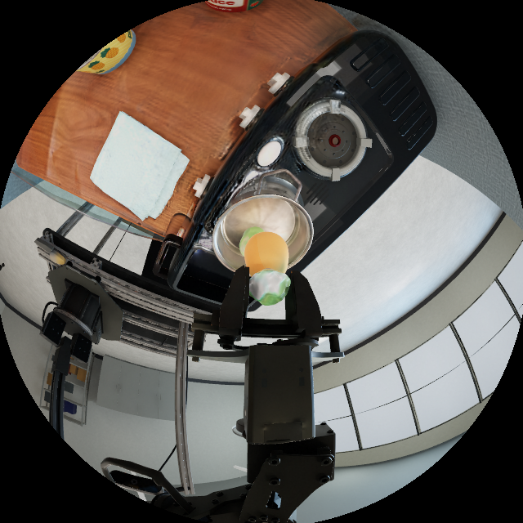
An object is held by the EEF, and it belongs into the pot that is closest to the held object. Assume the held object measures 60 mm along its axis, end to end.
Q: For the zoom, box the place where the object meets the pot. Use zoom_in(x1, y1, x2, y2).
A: zoom_in(180, 160, 350, 330)
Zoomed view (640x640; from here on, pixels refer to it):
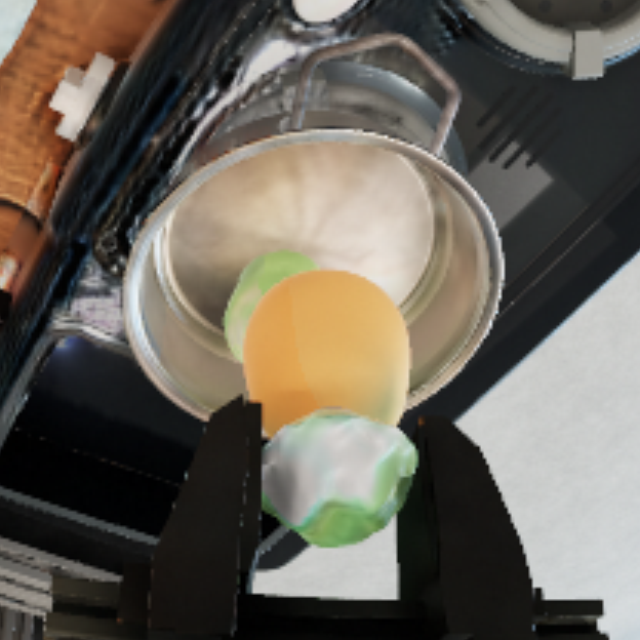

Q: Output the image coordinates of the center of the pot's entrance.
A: [319, 309]

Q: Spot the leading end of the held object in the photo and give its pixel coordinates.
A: [325, 329]

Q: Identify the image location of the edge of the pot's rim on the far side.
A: [346, 428]

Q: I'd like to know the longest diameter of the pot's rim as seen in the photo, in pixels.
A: 366

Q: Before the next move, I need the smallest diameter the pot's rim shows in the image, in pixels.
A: 289

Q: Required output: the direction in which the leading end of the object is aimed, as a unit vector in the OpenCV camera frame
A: [-0.02, -0.65, 0.76]

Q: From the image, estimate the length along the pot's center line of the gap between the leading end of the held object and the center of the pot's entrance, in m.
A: 0.0094

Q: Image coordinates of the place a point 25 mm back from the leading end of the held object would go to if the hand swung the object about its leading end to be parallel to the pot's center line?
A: [342, 402]

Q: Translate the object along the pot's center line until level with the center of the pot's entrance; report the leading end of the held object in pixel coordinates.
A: [319, 306]

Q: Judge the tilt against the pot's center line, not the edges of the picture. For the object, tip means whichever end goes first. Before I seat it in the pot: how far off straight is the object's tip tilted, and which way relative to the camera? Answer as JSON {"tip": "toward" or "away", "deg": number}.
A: {"tip": "away", "deg": 5}

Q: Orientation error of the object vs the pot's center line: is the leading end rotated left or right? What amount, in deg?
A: 6 deg right

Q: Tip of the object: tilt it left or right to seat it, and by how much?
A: Left by 6°
